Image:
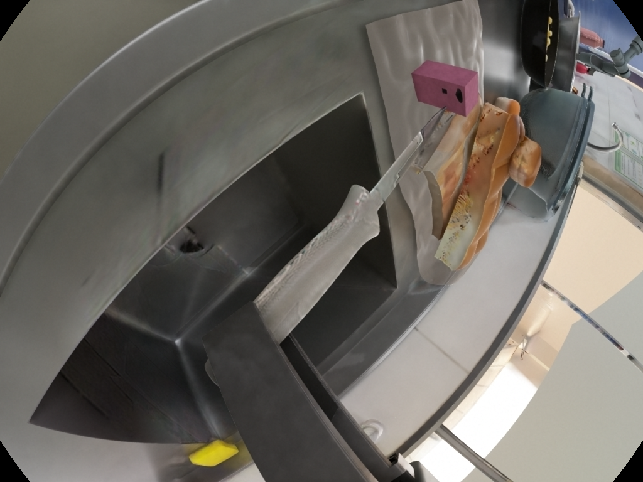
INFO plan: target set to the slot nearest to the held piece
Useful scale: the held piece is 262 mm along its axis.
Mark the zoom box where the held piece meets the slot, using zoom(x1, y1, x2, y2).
zoom(400, 70, 500, 170)
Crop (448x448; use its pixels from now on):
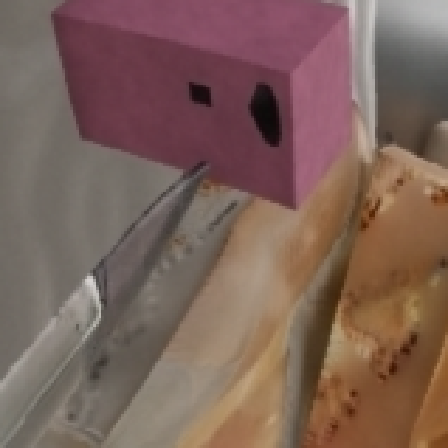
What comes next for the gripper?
Swing the held piece's rear end 15° to the far side, pivoting on its leading end. Shift the held piece 1.8 mm right and 4.5 mm to the near side. Then push it straight in.
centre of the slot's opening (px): (264, 114)
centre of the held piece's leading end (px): (205, 166)
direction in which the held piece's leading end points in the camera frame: [0.62, -0.71, 0.32]
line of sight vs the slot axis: 42°
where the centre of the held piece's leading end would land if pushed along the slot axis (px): (248, 118)
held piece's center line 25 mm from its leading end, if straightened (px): (145, 233)
